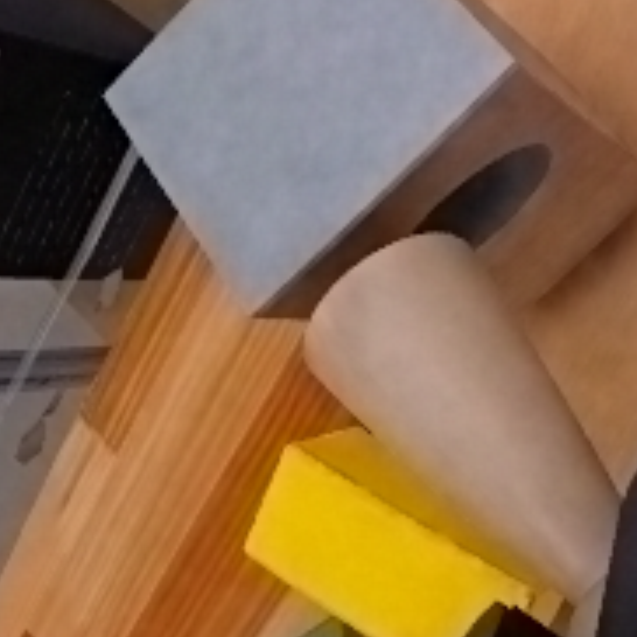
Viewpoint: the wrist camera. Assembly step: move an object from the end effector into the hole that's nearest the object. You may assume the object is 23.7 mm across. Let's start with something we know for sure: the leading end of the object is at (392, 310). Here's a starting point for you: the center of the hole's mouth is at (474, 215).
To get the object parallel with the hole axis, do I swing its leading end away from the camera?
no
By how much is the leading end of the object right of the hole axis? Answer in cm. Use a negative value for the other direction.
-1.56
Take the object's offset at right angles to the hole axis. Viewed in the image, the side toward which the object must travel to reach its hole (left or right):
Right
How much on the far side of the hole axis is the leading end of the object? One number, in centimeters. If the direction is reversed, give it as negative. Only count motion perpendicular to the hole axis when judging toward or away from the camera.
-1.87
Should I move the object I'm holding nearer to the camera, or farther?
I should move it farther.
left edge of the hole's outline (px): (395, 279)
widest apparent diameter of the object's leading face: 201 px
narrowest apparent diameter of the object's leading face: 108 px
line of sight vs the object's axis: 58°
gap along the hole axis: 0.86 cm
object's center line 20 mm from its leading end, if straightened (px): (497, 442)
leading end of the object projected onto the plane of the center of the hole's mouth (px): (350, 256)
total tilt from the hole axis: 16°
